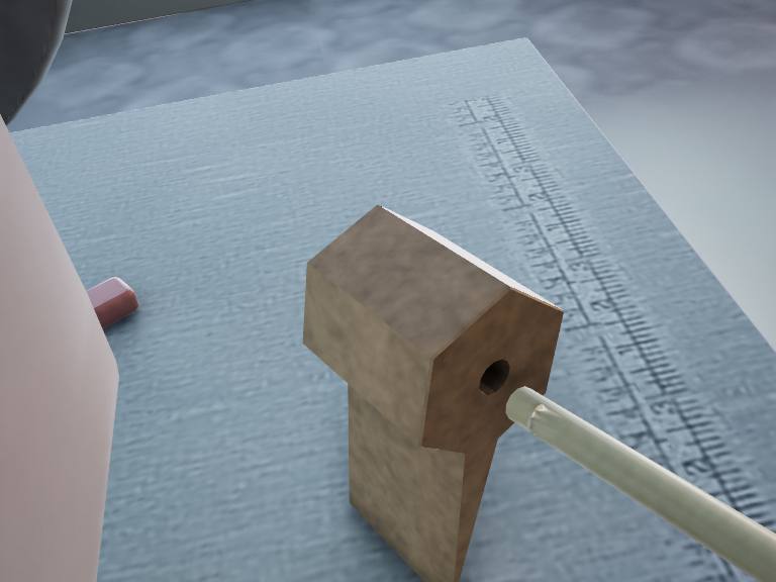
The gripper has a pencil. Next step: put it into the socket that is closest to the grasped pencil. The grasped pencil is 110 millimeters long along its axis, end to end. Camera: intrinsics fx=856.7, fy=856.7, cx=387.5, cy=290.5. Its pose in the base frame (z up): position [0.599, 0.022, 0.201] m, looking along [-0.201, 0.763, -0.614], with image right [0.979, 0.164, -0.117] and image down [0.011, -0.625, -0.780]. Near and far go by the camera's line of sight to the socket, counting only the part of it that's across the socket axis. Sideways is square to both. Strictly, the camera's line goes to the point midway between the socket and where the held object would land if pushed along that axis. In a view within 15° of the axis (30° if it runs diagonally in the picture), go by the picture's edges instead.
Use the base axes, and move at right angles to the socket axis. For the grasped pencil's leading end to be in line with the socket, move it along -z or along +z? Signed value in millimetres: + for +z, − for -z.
-2.5
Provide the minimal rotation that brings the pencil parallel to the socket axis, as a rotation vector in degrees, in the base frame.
[7, 8, 3]
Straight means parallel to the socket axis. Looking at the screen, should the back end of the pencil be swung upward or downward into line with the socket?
downward
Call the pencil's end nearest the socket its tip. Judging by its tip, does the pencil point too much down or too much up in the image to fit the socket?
down
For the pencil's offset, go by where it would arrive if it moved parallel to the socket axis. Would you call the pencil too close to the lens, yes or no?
Yes
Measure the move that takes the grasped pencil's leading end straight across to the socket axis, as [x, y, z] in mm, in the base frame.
[2.2, 2.3, -2.5]
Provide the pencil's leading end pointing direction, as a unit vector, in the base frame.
[-0.69, 0.70, -0.18]
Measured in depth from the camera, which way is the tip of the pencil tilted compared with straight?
Away from the camera
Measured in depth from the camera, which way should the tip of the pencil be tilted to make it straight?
Toward the camera
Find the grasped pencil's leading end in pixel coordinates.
(519, 403)
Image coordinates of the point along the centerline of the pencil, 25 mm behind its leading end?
(611, 460)
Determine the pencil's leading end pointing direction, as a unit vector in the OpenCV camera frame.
[-0.54, -0.31, 0.79]
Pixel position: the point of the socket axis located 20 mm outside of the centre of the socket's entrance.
(563, 427)
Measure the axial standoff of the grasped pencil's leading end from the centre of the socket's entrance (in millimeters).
11.1
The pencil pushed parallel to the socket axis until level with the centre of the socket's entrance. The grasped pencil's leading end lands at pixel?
(483, 376)
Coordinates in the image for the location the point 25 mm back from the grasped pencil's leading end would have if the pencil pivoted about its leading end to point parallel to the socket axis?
(615, 474)
